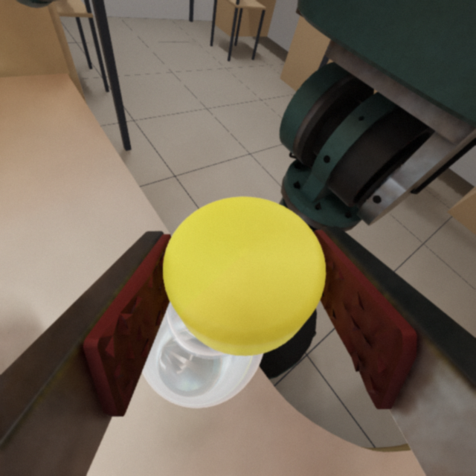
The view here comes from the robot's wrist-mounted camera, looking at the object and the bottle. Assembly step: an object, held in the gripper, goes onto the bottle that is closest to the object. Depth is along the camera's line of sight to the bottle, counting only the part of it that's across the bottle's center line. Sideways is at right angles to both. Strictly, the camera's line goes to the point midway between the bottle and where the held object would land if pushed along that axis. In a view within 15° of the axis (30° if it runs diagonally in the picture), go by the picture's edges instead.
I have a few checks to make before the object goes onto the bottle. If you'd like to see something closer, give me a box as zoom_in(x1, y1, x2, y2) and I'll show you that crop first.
zoom_in(110, 160, 340, 390)
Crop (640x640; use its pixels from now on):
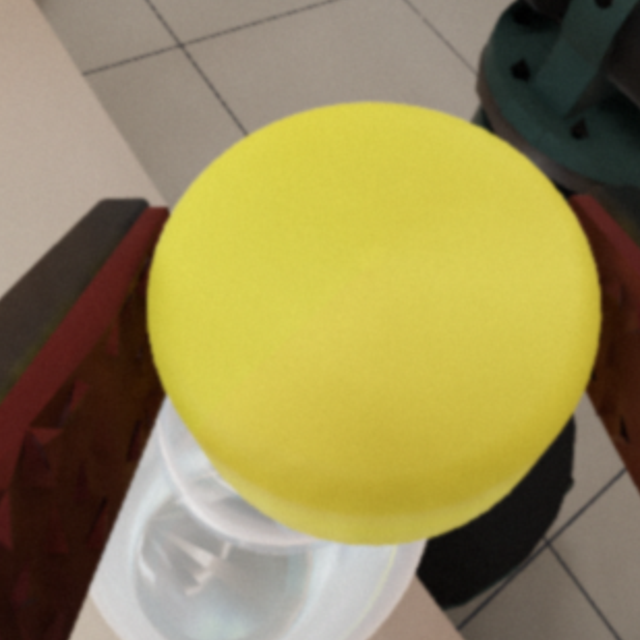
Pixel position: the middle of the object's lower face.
(370, 338)
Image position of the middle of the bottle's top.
(303, 371)
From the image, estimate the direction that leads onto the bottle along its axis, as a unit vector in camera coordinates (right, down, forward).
[-0.21, 0.54, 0.81]
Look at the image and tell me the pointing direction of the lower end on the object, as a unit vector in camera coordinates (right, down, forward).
[0.00, 0.54, 0.84]
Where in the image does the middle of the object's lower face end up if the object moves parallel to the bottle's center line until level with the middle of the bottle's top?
(340, 389)
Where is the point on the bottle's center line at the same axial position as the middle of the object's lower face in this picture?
(325, 316)
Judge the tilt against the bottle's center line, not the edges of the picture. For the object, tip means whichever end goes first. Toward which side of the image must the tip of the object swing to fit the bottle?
Left
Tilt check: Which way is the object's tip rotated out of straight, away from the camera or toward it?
The tip is rotated 5.7° away from the camera.
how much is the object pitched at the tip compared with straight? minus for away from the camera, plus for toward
-5.7°
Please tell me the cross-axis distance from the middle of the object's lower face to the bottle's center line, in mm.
5 mm
